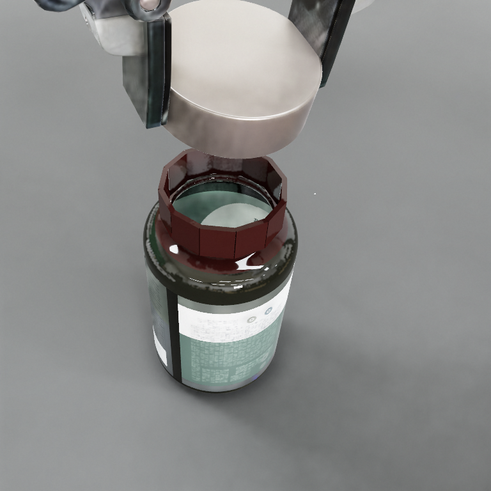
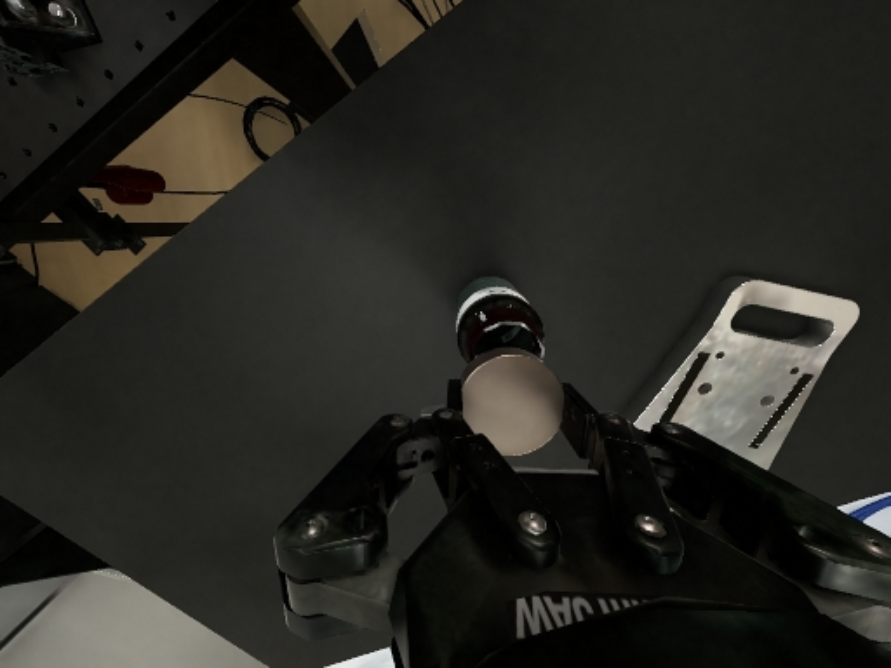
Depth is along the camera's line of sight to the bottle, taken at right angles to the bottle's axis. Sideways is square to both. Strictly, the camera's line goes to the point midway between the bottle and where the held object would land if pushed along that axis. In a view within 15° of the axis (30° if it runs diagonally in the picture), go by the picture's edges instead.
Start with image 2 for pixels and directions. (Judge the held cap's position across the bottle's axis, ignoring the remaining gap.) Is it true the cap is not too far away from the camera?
No
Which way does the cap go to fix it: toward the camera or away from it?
Toward the camera, 6.5 mm.
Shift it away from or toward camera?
Toward
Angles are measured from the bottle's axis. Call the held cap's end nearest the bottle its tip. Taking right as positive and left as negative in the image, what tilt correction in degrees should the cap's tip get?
4°
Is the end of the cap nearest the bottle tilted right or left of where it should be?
left
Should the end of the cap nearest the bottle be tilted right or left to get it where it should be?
right
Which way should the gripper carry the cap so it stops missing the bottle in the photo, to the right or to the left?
It should carry it to the right.
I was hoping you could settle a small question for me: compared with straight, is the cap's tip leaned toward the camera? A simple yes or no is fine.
No
